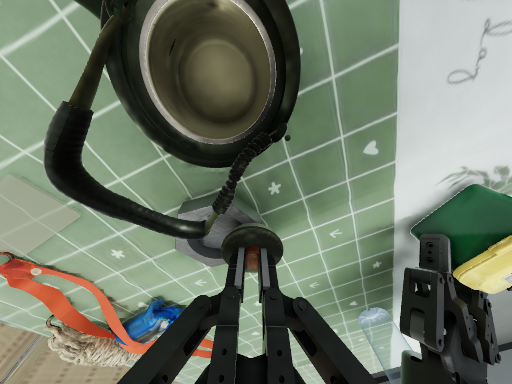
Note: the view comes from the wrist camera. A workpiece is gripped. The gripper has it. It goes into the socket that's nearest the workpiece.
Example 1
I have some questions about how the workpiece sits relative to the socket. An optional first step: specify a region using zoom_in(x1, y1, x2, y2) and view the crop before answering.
zoom_in(150, 110, 340, 300)
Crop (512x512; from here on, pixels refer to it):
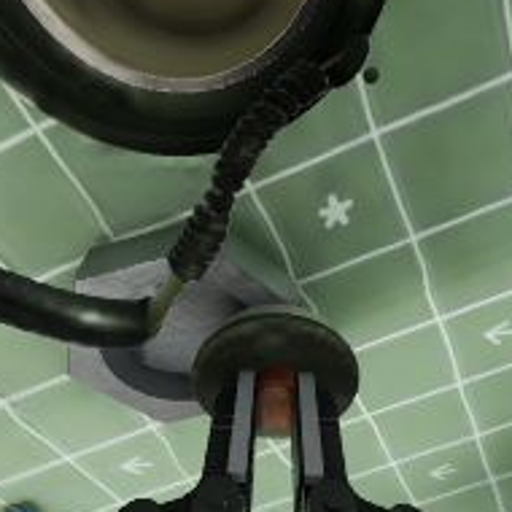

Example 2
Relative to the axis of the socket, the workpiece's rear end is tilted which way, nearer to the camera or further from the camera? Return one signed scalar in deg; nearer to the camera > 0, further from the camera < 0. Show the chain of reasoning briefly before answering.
If it were straight, the workpiece would be seen about 47° from end-on
It's seen about 45° from end-on
Its rear end leans 47 - 45 = 2° nearer to the camera, so its leading end points further from the camera
So: 2

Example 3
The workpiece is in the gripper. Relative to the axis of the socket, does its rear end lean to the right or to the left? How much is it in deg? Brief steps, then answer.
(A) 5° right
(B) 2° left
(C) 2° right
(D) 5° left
Leading end at (275, 354)
20 mm back along its center line: (275, 398)
If it were straight, that would be at (280, 399)
The difference has a component of 5.3 px to the left
At about 2.96 px/mm, that's 5.3 / 2.96 = 1.8 mm
Its rear end leans asin(1.8 / 20) = 5° that way, so its leading end points to the right
So: D

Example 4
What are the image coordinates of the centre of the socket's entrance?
(183, 346)

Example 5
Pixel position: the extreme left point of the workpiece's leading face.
(210, 351)

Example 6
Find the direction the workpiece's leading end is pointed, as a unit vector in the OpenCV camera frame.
[-0.01, -0.48, 0.88]

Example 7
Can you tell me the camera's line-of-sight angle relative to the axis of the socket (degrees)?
45°

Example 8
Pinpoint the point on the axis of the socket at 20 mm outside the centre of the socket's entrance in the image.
(177, 390)

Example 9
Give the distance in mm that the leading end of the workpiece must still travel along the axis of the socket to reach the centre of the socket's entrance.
4.0 mm

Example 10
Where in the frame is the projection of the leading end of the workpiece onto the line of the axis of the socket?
(182, 354)

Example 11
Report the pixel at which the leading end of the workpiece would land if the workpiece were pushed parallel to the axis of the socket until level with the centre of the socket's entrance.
(275, 346)
